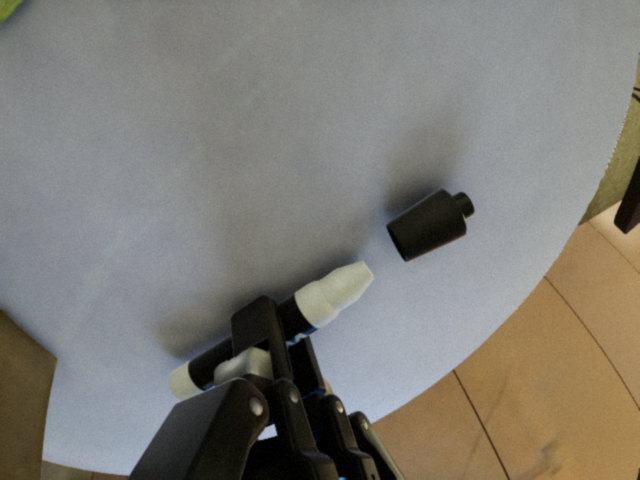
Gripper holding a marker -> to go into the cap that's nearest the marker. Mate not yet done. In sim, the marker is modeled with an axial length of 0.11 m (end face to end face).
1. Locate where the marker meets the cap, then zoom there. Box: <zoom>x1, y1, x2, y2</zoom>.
<zoom>260, 190, 460, 390</zoom>
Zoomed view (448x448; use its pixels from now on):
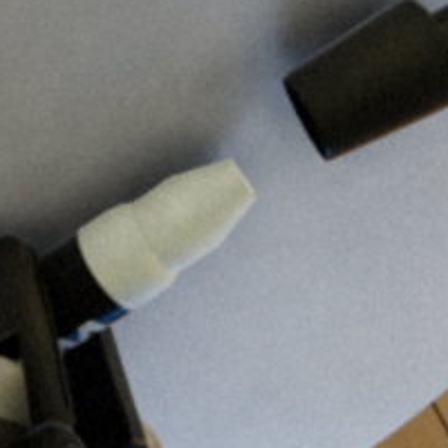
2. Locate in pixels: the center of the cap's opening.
[306, 118]
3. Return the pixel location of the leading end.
[243, 177]
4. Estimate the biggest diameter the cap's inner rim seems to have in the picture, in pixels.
93 px
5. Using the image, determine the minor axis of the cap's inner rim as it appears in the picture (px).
11 px
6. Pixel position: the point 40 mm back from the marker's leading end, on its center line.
[57, 300]
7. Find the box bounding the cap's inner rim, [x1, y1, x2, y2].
[284, 76, 329, 159]
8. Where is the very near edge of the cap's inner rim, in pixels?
[311, 114]
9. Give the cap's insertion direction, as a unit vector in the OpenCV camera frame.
[0.88, -0.47, -0.11]
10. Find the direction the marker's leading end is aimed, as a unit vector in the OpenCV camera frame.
[0.81, -0.57, -0.13]
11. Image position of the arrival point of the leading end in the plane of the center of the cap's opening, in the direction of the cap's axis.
[311, 141]
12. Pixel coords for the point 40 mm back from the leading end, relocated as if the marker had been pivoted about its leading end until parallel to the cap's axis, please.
[40, 278]
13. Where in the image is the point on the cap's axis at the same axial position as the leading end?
[232, 157]
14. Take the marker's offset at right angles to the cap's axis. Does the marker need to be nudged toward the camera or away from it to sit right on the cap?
Toward it
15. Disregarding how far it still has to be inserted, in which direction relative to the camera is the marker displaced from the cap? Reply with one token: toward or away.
away
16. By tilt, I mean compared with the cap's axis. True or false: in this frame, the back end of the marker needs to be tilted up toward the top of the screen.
True
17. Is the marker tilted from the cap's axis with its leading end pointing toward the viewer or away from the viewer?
toward
